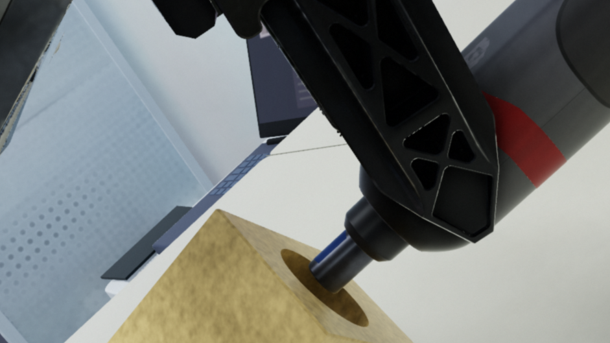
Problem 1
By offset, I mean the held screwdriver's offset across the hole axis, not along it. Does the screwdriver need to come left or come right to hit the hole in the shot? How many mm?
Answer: Right, 1.9 mm
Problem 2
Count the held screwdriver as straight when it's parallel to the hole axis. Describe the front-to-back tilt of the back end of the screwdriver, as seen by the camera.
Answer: Leaning toward the camera
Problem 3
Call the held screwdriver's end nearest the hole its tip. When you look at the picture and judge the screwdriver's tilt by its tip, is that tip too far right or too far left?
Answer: The tip is too far left.
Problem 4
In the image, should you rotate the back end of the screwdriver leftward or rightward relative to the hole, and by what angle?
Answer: Leftward, 7°
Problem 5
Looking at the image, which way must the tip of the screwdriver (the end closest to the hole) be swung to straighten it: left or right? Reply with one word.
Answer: right
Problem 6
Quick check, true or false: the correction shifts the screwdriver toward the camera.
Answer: False
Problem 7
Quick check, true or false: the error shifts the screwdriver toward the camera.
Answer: True
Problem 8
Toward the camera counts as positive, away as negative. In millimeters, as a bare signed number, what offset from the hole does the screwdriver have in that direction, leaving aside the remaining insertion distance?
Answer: 3.1
